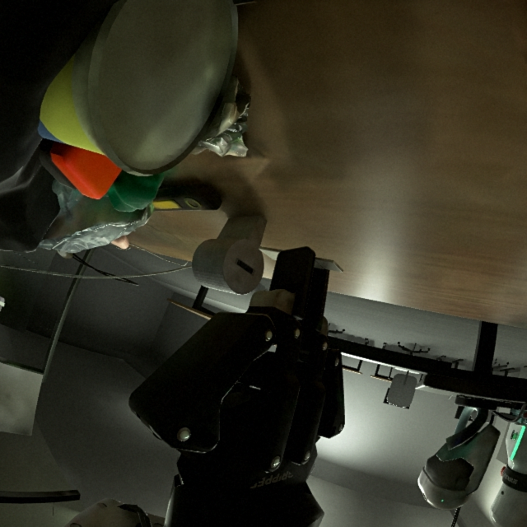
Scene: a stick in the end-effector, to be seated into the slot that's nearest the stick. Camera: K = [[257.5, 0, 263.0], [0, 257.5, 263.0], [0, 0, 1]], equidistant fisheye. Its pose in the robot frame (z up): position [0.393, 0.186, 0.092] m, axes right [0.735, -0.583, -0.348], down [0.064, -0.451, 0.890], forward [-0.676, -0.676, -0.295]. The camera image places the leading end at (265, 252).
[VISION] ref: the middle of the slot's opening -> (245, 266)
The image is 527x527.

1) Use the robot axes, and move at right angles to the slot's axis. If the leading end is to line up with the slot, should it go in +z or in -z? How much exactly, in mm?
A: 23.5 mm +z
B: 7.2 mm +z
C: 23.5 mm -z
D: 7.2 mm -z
B
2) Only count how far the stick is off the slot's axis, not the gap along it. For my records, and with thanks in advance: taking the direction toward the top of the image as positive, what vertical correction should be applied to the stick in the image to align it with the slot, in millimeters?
-10.8 mm
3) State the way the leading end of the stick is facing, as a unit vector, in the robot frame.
[-0.99, -0.06, -0.13]
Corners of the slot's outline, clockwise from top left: (238, 259), (253, 269), (251, 274), (236, 264)
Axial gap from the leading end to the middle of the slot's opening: 25.2 mm
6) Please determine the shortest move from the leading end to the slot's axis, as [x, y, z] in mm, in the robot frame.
[0.0, -10.3, 7.2]
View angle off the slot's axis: 44°
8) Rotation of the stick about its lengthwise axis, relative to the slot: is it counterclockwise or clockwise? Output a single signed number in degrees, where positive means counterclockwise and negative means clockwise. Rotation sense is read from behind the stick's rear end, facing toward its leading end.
+1
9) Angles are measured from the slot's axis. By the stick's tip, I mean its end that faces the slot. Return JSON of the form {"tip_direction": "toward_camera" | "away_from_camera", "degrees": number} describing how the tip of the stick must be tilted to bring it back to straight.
{"tip_direction": "toward_camera", "degrees": 6}
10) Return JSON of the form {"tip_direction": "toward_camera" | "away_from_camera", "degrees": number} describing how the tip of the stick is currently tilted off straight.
{"tip_direction": "away_from_camera", "degrees": 6}
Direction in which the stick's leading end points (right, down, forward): [-0.65, -0.16, 0.75]
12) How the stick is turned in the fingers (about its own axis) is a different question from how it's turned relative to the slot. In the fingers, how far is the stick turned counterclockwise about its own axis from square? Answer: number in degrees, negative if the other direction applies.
+1
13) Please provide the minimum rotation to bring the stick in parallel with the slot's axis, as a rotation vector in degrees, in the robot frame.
[0, 8, -3]
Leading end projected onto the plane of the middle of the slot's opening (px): (239, 251)
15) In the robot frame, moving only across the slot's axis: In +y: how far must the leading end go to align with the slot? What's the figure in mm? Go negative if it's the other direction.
-10.3
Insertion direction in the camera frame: [-0.73, -0.06, 0.68]
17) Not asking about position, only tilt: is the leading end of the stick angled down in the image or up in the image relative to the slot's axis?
Up
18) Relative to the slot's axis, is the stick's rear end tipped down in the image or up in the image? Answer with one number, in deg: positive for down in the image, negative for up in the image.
+6
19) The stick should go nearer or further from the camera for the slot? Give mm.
Further, 6.4 mm.
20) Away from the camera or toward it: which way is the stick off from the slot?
toward
